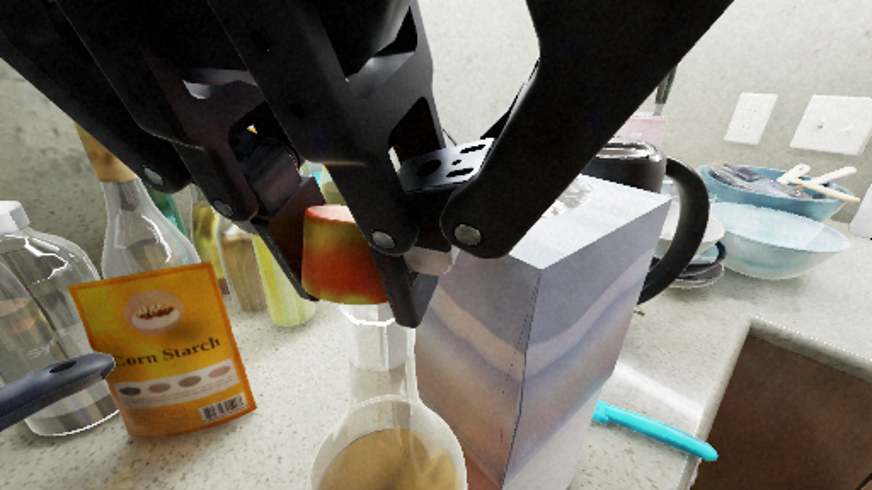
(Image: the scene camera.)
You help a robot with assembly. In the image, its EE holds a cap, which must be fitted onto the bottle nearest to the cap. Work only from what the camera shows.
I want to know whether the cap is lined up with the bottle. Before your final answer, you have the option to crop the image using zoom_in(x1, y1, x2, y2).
zoom_in(220, 180, 460, 420)
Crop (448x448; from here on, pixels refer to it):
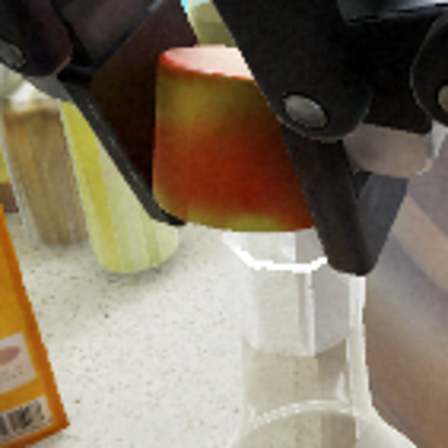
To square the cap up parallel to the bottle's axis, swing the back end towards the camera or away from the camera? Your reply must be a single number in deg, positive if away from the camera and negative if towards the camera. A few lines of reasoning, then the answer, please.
If it were straight, the cap would be seen about 57° from end-on
It's seen about 70° from end-on
Its back end leans 70 - 57 = 13° away from the camera, so its leading end points towards the camera
=> -13
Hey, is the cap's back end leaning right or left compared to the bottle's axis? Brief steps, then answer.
Leading end at (252, 199)
10 mm back along its center line: (257, 140)
If it were straight, that would be at (247, 145)
The difference has a component of 10.5 px right
At about 6.45 px/mm, that's 10.5 / 6.45 = 1.6 mm
Its back end leans asin(1.6 / 10) = 9° that way, so its leading end points left
=> Right
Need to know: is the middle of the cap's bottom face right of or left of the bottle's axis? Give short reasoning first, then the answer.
Leading end at (252, 199), bottle at (295, 225)
Gap along the axis ≈ 9.5 mm
Pushed straight on, it lands at (256, 245)
Its miss has a component of 40.0 px left
Scale that way ≈ 5.86 px/mm
Offset = 40.0 / 5.86 = 6.8 mm
=> Left
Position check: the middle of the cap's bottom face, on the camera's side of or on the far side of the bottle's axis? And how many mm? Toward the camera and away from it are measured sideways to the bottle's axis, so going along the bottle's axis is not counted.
Camera's side, 4.6 mm
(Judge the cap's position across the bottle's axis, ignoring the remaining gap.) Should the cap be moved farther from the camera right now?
Yes
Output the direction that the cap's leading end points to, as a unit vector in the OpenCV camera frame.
[-0.13, 0.97, 0.21]
